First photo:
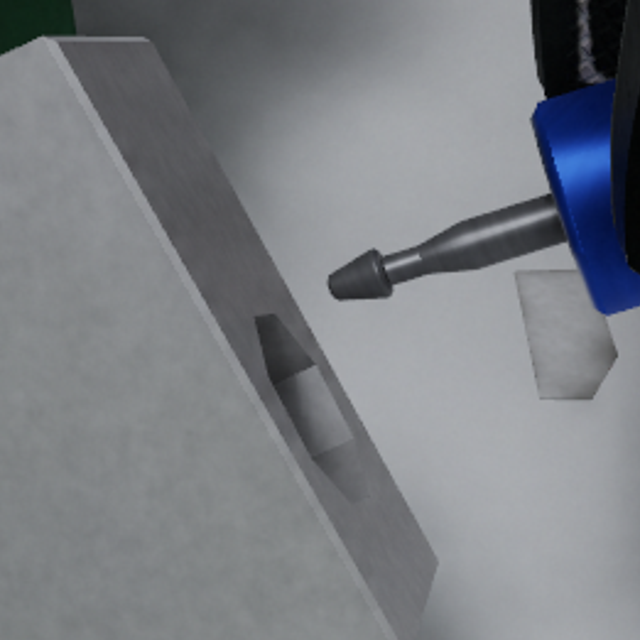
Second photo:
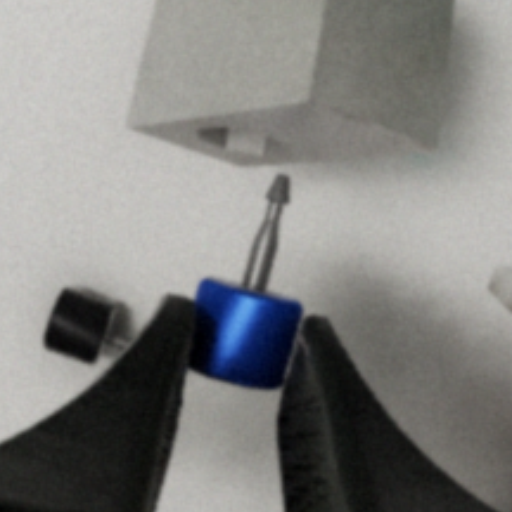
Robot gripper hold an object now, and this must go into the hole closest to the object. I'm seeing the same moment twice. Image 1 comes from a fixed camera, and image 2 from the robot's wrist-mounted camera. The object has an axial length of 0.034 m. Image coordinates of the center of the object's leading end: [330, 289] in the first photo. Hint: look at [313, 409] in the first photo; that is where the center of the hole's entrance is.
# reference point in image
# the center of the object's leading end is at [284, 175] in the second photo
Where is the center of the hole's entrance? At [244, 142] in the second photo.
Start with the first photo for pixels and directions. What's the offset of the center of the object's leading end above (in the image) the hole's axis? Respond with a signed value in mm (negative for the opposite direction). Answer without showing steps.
7.8

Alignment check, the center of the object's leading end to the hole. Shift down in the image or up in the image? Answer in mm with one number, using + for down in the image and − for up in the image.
7.8

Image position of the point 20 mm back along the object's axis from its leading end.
[569, 214]

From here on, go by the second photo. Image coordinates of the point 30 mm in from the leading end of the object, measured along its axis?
[236, 349]

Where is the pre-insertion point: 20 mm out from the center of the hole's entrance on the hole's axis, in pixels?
[221, 257]

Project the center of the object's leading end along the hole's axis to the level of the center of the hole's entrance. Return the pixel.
[289, 145]

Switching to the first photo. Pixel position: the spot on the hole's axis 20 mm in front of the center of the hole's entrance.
[541, 302]

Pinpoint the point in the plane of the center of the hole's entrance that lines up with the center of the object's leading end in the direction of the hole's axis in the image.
[273, 315]

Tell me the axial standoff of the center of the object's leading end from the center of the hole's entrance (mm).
5.0 mm

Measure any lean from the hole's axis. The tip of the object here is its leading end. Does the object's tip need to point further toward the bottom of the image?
Yes

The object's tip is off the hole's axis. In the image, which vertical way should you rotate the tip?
Down

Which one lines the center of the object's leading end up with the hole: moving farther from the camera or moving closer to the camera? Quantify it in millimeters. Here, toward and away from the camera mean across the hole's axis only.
Closer, 3.0 mm

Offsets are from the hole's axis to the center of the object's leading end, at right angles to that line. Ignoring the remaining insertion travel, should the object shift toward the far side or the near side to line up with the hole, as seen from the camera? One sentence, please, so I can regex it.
It should shift toward the near side.
